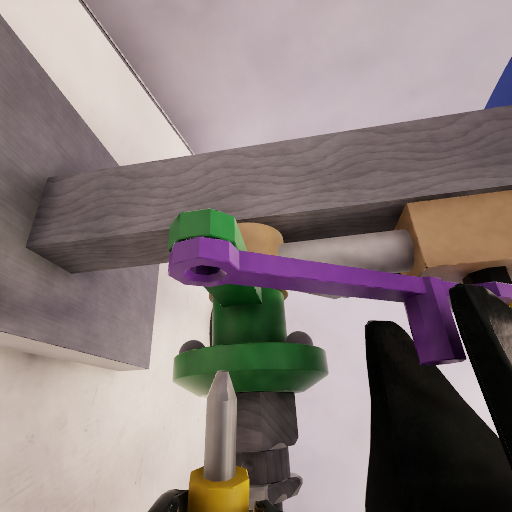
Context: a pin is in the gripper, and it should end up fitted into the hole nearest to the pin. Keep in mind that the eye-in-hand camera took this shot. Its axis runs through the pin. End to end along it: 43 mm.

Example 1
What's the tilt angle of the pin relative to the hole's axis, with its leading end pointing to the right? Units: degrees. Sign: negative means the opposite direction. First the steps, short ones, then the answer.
Leading end at (222, 370)
20 mm back along its center line: (219, 464)
If it were straight, that would be at (222, 469)
The difference has a component of 2.1 px to the left
At about 4.58 px/mm, that's 2.1 / 4.58 = 0.5 mm
Its tail end leans asin(0.5 / 20) = 1° that way, so its leading end points to the right
Answer: 1

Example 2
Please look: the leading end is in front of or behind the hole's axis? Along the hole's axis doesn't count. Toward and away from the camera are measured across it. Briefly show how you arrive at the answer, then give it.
Leading end at (222, 370), hole at (205, 274)
Gap along the axis ≈ 23.5 mm
Pushed straight in, it lands at (223, 280)
Its miss has a component of 6.0 px away from the viewer
Scale that way ≈ 1.41 px/mm
Offset = 6.0 / 1.41 = 4.3 mm
Answer: behind

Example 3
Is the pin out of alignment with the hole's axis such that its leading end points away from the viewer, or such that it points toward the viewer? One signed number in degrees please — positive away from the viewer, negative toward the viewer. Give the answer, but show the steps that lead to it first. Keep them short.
If it were straight, the pin would be seen about 84° from end-on
It's seen about 96° from end-on
Its tail end leans 96 - 84 = 12° away from the viewer, so its leading end points toward the viewer
Answer: -12
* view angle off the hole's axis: 67°
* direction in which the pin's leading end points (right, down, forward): [0.01, -0.97, 0.25]
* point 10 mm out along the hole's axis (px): (203, 311)
